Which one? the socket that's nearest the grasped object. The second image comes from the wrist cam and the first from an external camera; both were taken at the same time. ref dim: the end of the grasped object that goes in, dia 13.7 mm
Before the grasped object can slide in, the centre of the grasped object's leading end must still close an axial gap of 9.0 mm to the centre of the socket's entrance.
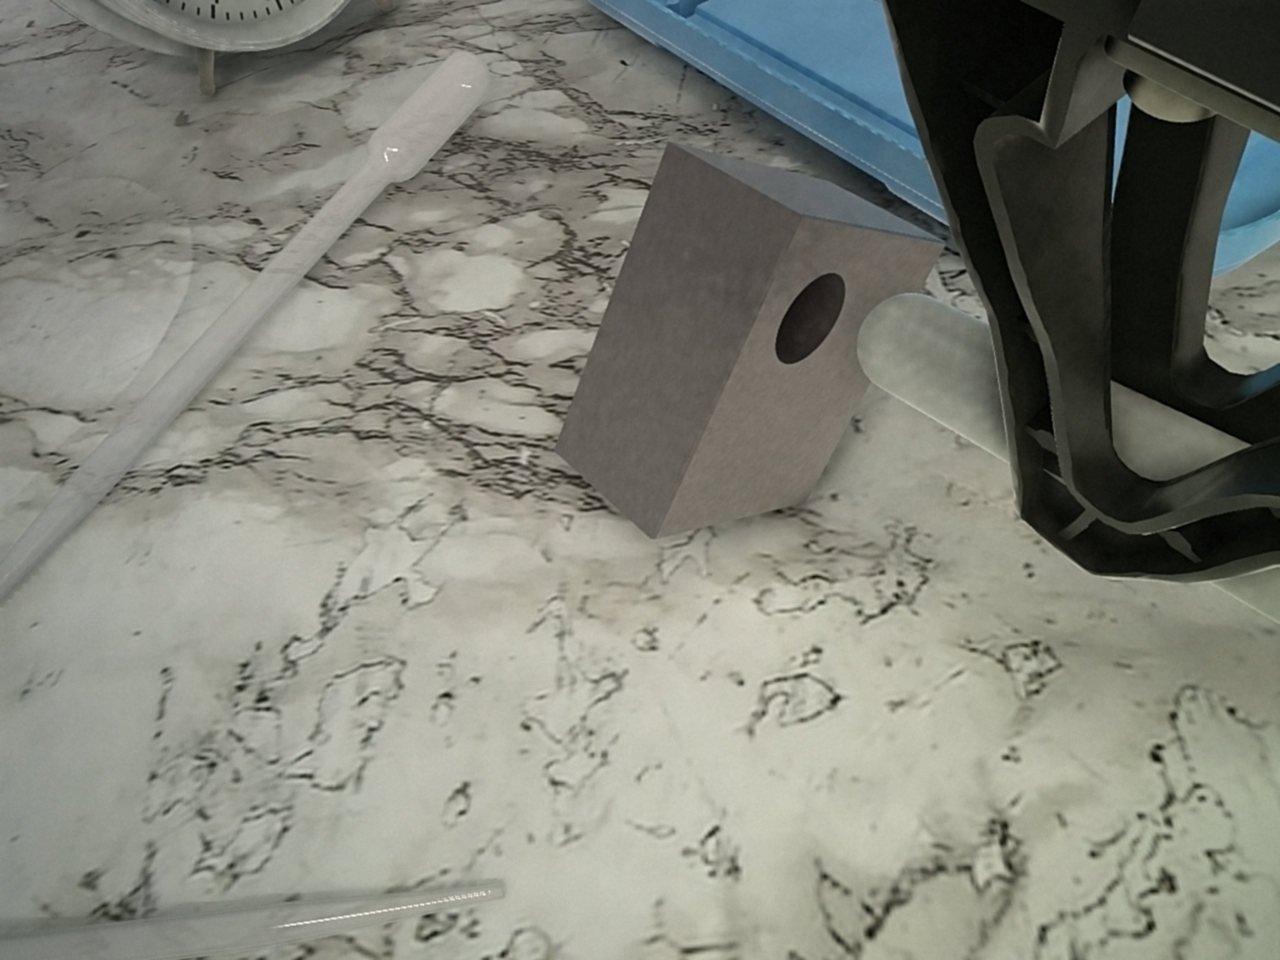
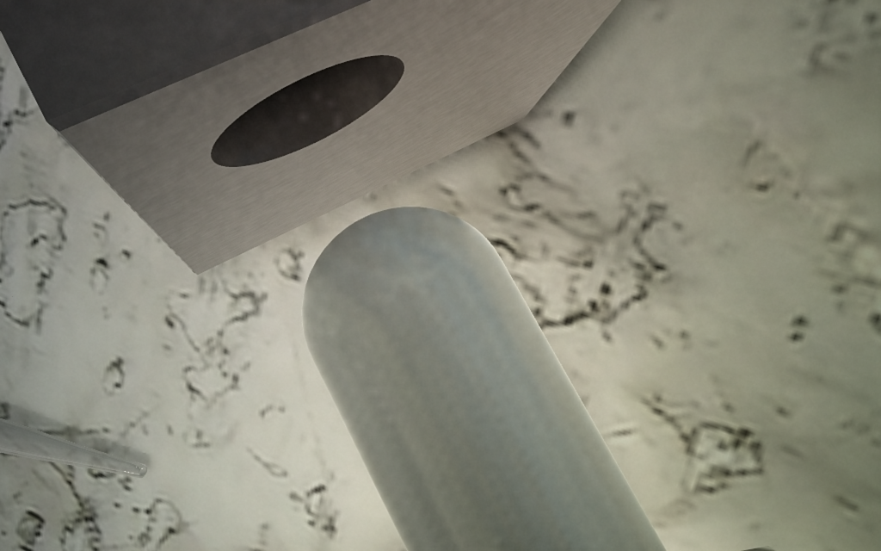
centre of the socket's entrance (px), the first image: [810, 319]
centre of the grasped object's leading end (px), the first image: [868, 323]
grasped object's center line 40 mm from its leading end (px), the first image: [1147, 469]
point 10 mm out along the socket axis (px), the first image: [863, 353]
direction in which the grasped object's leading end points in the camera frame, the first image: [-0.67, -0.52, 0.54]
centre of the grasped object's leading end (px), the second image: [361, 221]
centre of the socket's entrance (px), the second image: [310, 114]
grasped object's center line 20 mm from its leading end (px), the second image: [508, 500]
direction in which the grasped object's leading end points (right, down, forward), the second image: [-0.47, -0.88, 0.10]
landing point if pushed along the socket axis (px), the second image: [298, 99]
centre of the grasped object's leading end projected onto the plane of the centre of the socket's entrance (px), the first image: [819, 294]
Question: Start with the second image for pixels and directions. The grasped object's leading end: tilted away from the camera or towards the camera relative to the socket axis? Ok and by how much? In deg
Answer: away, 3°
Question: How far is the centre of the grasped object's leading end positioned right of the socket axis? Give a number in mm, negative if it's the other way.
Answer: 0
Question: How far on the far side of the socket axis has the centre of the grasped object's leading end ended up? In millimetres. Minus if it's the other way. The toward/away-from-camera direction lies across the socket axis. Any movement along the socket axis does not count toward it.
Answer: -4
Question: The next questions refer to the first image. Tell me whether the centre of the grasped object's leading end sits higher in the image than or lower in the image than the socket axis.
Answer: higher
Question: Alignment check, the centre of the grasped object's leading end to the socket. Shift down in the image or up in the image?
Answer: down
